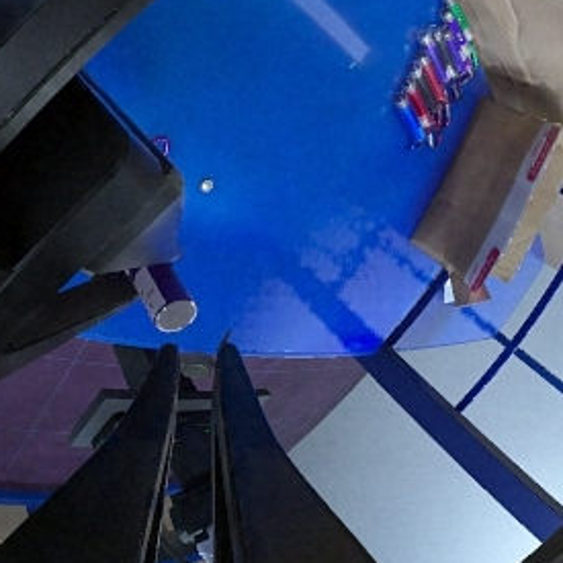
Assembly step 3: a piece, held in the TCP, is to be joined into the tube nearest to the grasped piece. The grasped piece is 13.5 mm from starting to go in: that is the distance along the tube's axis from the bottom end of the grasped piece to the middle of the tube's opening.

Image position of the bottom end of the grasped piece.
(196, 360)
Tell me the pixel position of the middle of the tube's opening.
(176, 316)
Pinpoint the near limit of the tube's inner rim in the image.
(170, 305)
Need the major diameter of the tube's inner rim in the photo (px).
39
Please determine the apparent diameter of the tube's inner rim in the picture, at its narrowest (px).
24
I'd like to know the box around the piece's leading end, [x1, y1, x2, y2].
[179, 351, 214, 370]
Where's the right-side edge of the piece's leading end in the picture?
(213, 358)
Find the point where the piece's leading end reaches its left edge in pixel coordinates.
(180, 363)
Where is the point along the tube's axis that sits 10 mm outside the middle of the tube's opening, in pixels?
(191, 342)
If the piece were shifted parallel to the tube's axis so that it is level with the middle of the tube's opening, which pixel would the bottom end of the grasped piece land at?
(176, 325)
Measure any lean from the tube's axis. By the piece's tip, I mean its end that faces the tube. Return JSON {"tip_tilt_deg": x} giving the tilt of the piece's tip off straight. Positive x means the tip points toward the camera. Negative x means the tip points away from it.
{"tip_tilt_deg": -9}
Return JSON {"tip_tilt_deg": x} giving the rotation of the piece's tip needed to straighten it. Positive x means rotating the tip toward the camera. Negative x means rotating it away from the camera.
{"tip_tilt_deg": 9}
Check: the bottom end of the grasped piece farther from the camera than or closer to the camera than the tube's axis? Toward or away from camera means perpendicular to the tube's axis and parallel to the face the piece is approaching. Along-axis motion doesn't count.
farther
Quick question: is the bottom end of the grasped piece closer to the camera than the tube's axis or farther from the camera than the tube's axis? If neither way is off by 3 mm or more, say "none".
farther
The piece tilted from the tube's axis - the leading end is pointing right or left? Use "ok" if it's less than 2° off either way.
right
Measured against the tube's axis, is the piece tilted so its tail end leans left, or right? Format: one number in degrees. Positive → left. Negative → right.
26
